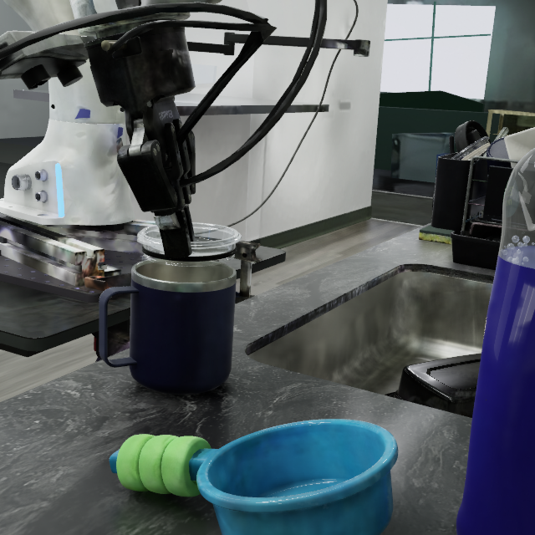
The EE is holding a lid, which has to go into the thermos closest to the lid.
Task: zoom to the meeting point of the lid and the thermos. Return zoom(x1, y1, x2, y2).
zoom(120, 180, 310, 370)
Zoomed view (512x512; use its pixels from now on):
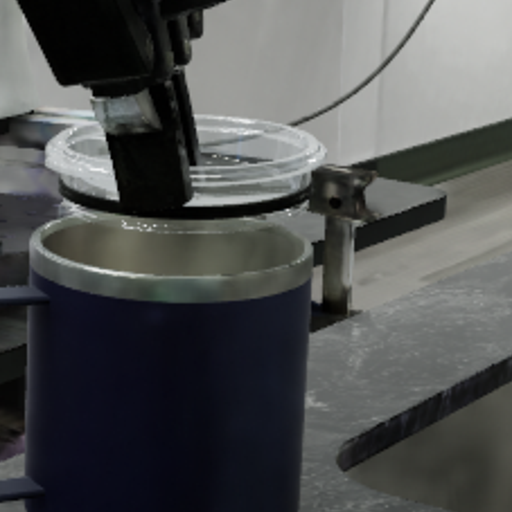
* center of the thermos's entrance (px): [173, 240]
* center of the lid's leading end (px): [186, 207]
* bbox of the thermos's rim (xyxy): [39, 209, 303, 275]
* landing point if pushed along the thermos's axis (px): [185, 227]

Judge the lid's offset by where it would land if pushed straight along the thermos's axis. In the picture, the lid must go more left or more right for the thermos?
More left

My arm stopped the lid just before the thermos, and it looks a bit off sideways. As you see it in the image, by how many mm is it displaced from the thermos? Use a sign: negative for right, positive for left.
-4 mm

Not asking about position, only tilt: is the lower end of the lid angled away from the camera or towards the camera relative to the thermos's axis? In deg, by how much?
0°

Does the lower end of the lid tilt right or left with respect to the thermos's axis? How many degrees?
right, 2°

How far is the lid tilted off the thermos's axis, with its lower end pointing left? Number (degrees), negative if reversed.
-2

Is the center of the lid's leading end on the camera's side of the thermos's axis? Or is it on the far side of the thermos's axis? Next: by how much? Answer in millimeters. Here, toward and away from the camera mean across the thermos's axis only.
Hard to tell from this view: probably between 9 mm to the far side and 22 mm to the far side. I'd look again from closer, or from another side.
